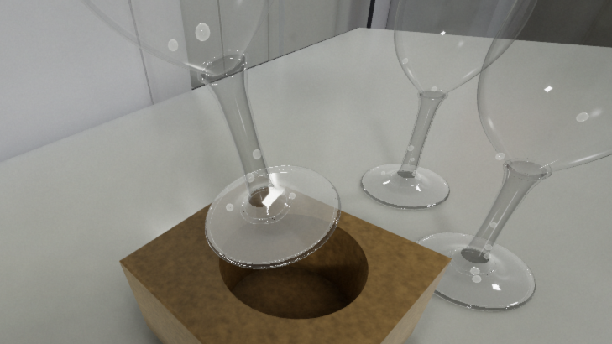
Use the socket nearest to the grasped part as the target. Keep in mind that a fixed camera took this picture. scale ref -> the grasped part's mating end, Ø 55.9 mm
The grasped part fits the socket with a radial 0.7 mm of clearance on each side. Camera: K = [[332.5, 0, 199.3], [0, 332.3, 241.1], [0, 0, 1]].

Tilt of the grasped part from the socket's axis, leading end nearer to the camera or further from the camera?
further
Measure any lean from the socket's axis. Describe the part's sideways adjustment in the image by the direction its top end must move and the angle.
Right, 12°
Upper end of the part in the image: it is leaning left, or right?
left
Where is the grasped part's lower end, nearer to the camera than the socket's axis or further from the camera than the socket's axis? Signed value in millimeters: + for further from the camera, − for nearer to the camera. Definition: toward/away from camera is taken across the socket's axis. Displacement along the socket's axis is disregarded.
+15
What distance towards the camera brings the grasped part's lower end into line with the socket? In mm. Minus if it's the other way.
+15
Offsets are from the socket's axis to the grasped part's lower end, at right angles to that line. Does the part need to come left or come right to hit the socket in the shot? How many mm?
Right, 9 mm
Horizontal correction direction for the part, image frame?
right
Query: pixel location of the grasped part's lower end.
x=268, y=214
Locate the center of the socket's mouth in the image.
x=289, y=258
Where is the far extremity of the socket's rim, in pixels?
x=289, y=213
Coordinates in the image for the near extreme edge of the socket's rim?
x=290, y=318
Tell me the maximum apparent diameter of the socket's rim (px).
150 px
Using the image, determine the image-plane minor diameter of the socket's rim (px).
105 px
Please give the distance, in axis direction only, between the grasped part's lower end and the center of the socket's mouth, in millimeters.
11 mm
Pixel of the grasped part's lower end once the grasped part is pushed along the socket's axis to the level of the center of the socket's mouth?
x=268, y=233
